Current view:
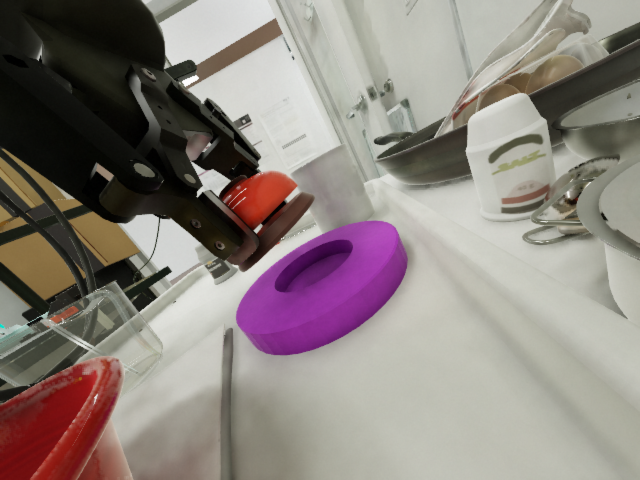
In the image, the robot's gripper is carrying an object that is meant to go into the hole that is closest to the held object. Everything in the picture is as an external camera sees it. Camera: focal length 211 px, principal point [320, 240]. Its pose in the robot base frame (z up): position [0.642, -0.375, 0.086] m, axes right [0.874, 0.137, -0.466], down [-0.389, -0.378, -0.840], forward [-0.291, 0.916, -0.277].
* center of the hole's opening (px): [312, 263]
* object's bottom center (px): [279, 233]
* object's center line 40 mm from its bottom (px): [234, 191]
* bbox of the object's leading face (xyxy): [243, 197, 316, 273]
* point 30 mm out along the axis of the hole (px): [294, 232]
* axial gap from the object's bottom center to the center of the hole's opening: 38.2 mm
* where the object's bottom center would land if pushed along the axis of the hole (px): [306, 276]
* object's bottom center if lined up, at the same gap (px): [289, 223]
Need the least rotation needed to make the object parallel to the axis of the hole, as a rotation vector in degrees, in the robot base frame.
[-4, 15, 0]
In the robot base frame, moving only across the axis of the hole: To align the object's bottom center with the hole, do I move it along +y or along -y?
+y
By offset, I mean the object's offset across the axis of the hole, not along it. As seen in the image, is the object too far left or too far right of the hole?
Too far left
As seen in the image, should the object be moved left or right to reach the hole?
Right
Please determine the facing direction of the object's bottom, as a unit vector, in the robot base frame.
[0.27, 0.06, -0.96]
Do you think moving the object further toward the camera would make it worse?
Yes
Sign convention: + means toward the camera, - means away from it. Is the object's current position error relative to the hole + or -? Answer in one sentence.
The error is +.
